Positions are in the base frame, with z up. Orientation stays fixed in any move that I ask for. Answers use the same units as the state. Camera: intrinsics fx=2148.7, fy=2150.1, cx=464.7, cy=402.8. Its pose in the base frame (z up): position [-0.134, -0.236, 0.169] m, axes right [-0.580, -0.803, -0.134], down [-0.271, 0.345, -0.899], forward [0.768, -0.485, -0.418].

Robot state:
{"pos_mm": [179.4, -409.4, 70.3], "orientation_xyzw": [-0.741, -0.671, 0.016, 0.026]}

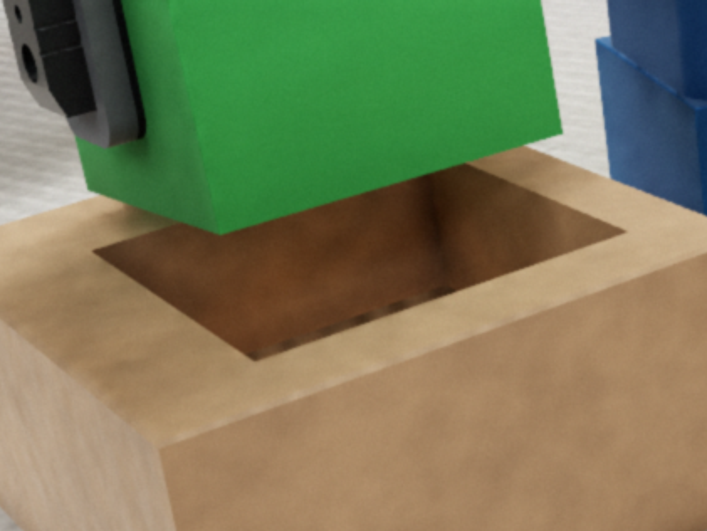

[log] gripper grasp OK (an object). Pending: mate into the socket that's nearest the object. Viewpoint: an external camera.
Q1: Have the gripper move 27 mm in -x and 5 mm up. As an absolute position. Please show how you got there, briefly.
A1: Now at [179.4, -409.4, 70.3]
Move by [-27.0, 0.0, 5.0]
x: 179.4 - 27.0 = 152.4
y: -409.4 + 0.0 = -409.4
z: 70.3 + 5.0 = 75.3
So: [152.4, -409.4, 75.3]
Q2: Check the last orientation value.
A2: [-0.741, -0.671, 0.016, 0.026]
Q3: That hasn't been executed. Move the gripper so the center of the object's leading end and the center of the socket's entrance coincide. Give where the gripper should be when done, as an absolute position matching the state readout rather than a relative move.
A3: [160.4, -402.4, 62.4]
